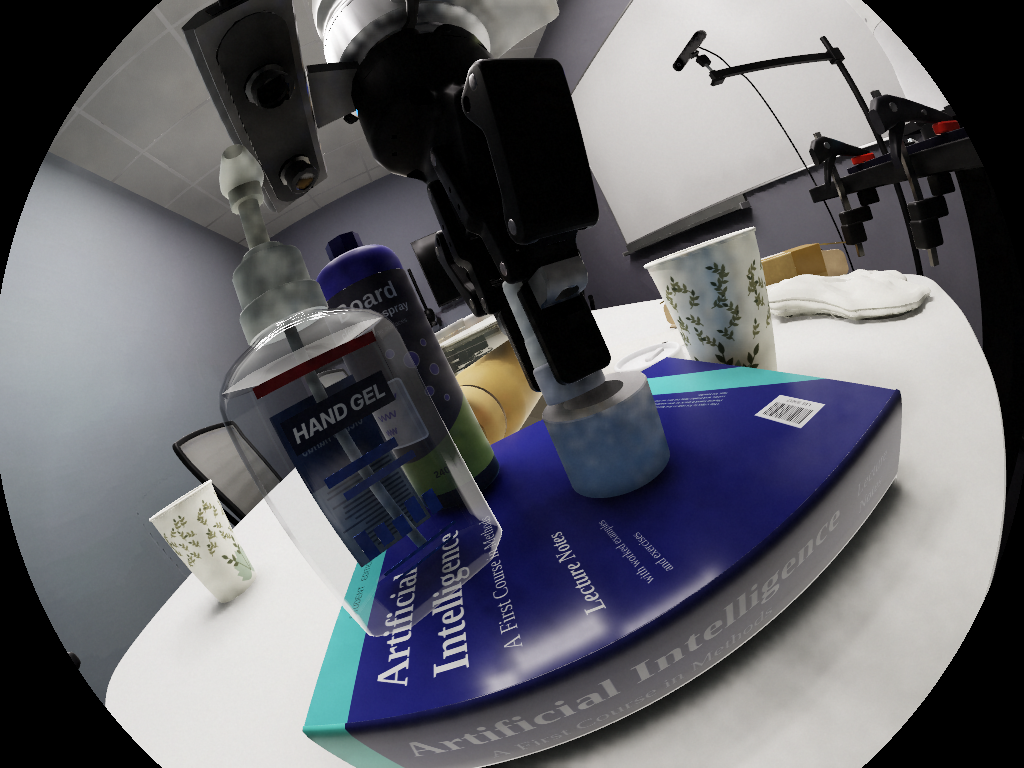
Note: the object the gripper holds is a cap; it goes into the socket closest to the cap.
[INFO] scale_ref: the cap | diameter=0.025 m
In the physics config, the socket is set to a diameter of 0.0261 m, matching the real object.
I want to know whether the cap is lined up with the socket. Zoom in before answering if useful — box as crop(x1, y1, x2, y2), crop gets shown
crop(500, 340, 640, 480)
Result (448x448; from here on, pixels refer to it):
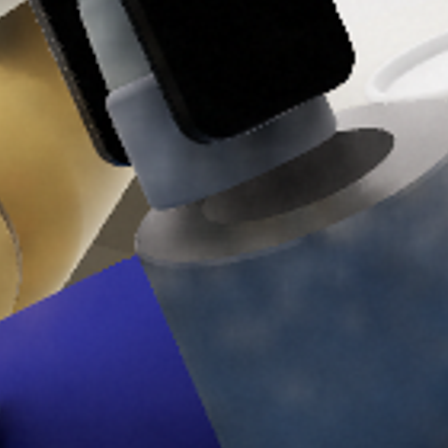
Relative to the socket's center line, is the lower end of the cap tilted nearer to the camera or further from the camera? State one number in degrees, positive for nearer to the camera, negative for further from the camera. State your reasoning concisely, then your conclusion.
If it were straight, the cap would be seen about 74° from end-on
It's seen about 84° from end-on
Its back end leans 84 - 74 = 10° further from the camera, so its lower end points nearer to the camera
Final answer: 10
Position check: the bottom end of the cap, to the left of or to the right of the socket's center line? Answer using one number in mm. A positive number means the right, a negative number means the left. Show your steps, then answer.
Lower end at [245, 168], socket at [297, 173]
Gap along the axis ≈ 4.4 mm
Pushed straight in, it lands at [258, 200]
Its miss has a component of 46.3 px to the left
Scale that way ≈ 8.01 px/mm
Offset = 46.3 / 8.01 = 5.8 mm
Final answer: -5.8
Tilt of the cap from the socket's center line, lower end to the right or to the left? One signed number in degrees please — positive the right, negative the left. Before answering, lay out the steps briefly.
Lower end at [245, 168]
10 mm back along its center line: [212, 93]
If it were straight, that would be at [215, 94]
The difference has a component of 2.4 px to the left
At about 8.27 px/mm, that's 2.4 / 8.27 = 0.3 mm
Its back end leans asin(0.3 / 10) = 2° that way, so its lower end points to the right
Final answer: 2
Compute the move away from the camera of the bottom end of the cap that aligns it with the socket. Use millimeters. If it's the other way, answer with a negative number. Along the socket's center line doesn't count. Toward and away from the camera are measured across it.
4.3
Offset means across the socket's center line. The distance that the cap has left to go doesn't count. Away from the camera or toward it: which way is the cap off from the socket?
toward
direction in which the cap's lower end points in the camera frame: [0.41, 0.91, 0.01]
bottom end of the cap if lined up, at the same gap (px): [285, 142]
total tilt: 10°
